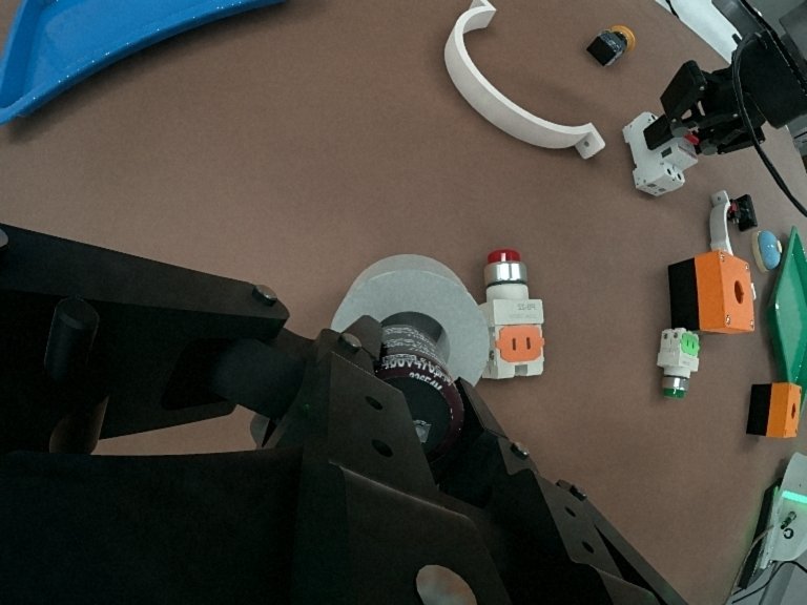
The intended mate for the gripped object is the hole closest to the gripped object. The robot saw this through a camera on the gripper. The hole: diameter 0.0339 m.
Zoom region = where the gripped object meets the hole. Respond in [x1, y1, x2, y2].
[310, 260, 510, 460]
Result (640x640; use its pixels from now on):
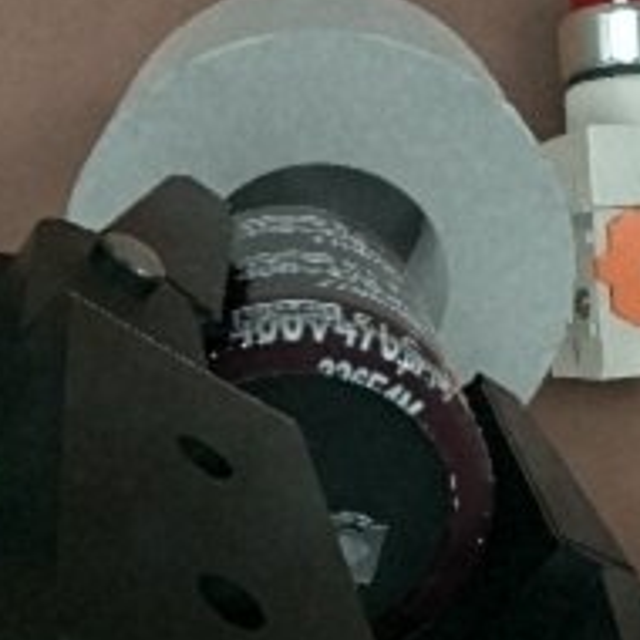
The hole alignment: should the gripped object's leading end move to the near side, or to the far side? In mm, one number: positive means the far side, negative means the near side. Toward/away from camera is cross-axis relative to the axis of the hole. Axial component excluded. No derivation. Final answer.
+0.7
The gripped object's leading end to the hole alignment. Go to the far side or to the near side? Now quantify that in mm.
Far side, 0.7 mm
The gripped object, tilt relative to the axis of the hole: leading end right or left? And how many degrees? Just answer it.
Left, 1°
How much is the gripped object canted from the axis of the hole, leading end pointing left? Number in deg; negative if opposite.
+1
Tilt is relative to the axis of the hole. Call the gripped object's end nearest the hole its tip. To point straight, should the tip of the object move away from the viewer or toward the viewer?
toward
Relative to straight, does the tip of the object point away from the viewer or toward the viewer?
away
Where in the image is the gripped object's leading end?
[288, 335]
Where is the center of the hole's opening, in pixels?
[318, 289]
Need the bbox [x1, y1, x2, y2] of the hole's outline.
[186, 163, 449, 404]
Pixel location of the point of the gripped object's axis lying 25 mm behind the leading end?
[292, 416]
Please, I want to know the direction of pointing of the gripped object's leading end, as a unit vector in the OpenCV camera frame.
[-0.02, -0.14, 0.99]
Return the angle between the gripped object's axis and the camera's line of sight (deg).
18°
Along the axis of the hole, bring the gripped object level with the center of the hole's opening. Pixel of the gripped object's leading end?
[289, 284]
